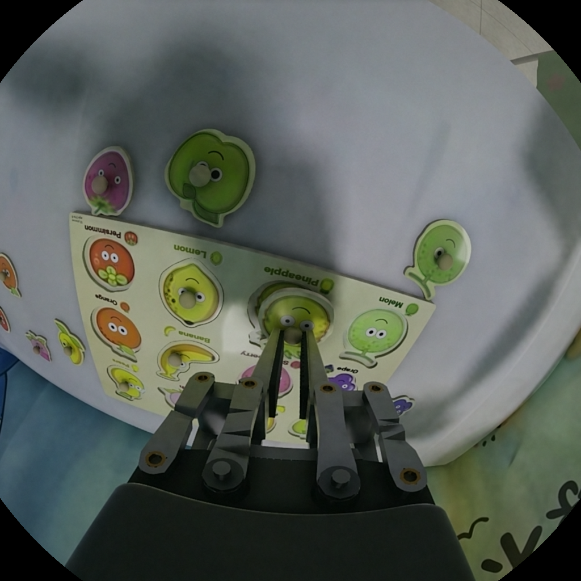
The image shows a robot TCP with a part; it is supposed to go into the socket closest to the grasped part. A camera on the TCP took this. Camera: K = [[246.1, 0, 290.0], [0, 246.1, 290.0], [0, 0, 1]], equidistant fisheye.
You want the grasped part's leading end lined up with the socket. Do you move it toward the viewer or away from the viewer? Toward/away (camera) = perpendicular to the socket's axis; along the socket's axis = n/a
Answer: away

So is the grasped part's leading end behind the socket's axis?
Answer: no

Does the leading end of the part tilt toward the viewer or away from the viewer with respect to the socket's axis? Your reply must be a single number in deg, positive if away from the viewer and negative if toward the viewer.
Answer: -5.5

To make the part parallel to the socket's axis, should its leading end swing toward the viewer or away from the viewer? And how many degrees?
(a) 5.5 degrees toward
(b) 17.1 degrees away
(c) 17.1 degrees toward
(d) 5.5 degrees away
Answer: d

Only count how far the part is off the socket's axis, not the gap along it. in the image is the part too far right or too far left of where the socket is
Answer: too far right

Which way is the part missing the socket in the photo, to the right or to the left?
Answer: It's missing it to the right.

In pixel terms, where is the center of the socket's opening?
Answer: [281, 321]

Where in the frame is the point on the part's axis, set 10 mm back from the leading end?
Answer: [293, 337]

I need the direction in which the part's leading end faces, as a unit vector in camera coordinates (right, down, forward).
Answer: [0.06, -0.55, 0.83]

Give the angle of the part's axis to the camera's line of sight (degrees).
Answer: 42.3

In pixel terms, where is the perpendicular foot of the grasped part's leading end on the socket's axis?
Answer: [280, 329]

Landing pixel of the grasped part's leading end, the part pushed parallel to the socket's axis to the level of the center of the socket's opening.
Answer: [294, 318]

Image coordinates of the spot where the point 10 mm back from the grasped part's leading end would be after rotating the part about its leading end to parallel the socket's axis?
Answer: [294, 336]
